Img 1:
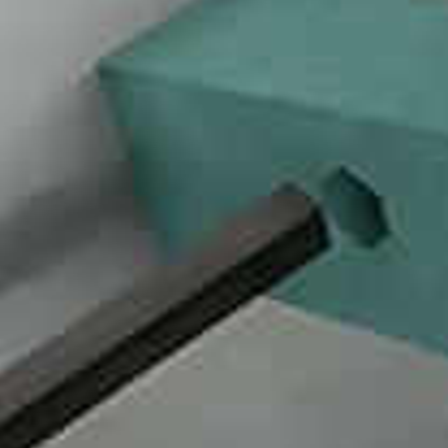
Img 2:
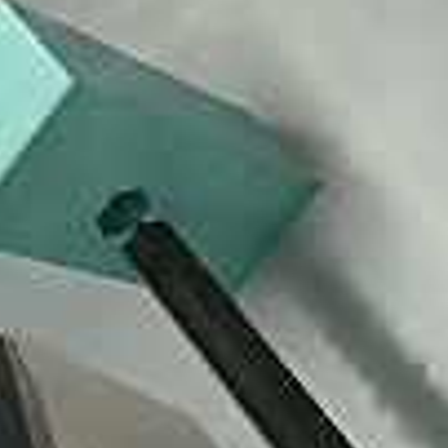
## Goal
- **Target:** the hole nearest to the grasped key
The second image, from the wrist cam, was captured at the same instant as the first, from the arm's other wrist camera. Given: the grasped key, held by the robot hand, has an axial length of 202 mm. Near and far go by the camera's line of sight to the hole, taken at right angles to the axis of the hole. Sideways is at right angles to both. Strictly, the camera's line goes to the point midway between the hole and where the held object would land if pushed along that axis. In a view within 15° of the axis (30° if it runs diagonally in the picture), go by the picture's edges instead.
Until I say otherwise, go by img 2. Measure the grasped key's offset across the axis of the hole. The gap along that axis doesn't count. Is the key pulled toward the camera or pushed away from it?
pushed

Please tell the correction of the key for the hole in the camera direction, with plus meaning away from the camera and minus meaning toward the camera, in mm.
-2.7 mm

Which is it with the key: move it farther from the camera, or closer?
Move it closer to the camera, 2.7 mm.
